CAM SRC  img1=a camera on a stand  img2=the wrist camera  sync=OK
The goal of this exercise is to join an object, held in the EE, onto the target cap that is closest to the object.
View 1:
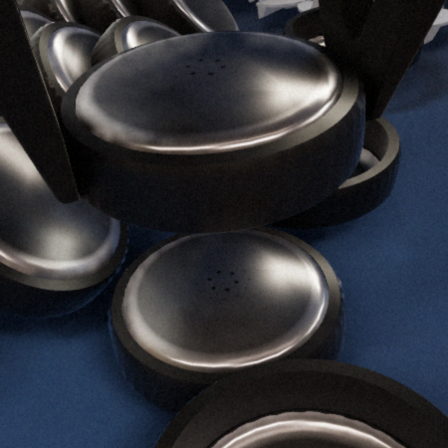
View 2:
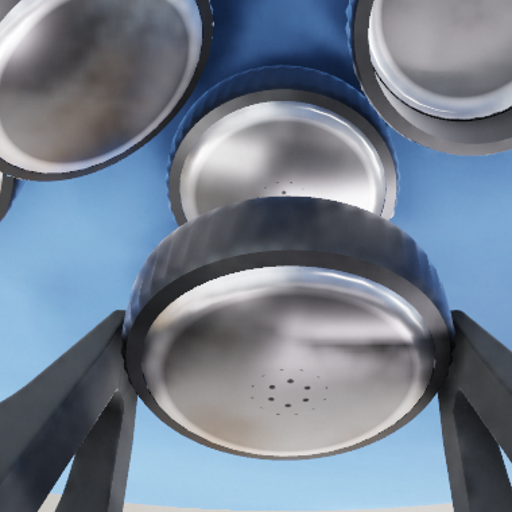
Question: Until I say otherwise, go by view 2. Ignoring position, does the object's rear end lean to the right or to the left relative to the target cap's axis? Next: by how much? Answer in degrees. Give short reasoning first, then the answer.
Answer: Leading end at (287, 323)
10 mm back along its center line: (288, 364)
If it were straight, that would be at (288, 364)
The difference has a component of 0.0 px to the left
At about 5.91 px/mm, that's 0.0 / 5.91 = 0.0 mm
Its rear end leans asin(0.0 / 10) = 0° that way
=> 0 deg
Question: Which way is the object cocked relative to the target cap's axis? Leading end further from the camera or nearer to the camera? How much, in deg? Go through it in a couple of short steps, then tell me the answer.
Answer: Leading end at (287, 323)
10 mm back along its center line: (288, 364)
If it were straight, that would be at (288, 364)
The difference has a component of 0.5 px further from the camera
At about 3.84 px/mm, that's 0.5 / 3.84 = 0.1 mm
Its rear end leans asin(0.1 / 10) = 1° that way, so its leading end points nearer to the camera
=> nearer, 1 deg
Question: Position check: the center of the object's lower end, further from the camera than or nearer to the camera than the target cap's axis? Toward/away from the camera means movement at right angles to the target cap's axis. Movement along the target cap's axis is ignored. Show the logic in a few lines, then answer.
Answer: View 2: leading end at (287, 323), target cap at (283, 204)
View 1: leading end at (213, 145), target cap at (222, 280)
Let g be the gap along the axis, d the offset away from view 2's camera, and s the offset to the right in view 2
s ≈ 0.3 mm
In view 2 it looks 22.0 mm out along the axis: 0.54 g + 0.84 d = 22.0
In view 1 it looks 26.7 mm out along the axis: 0.74 g - 0.64 d + 0.2 s = 26.7
Solving: g = 37.7 mm, d = 2.0 mm
=> further
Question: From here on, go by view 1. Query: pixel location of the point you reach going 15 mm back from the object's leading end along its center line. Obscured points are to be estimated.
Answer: (206, 73)
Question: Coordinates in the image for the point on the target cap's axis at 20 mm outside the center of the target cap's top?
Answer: (215, 212)
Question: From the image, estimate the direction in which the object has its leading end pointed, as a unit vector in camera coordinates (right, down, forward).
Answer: [0.09, 0.78, 0.61]
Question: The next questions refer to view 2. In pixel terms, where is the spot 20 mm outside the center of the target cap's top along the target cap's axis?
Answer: (284, 257)
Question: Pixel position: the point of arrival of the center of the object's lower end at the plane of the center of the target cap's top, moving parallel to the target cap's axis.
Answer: (284, 211)
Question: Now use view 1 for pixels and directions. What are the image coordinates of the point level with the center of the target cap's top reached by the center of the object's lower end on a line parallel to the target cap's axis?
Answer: (227, 284)
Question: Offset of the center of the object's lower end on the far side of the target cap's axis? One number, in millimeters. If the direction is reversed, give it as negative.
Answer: -1.7
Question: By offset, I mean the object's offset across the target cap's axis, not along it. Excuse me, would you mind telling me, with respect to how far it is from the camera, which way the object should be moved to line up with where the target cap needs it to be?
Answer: Farther from the camera
